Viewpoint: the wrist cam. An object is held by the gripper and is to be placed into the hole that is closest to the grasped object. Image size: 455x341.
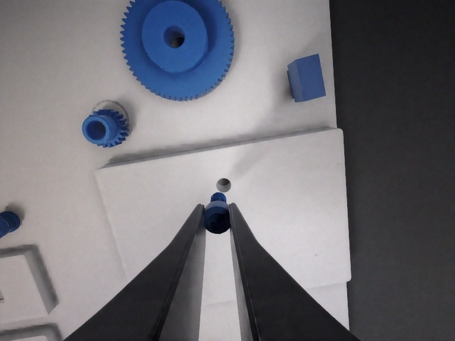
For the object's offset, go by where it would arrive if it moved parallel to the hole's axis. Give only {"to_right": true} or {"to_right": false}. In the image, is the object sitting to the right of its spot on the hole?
{"to_right": false}
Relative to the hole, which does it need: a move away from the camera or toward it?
toward
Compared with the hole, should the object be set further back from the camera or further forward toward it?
Further forward
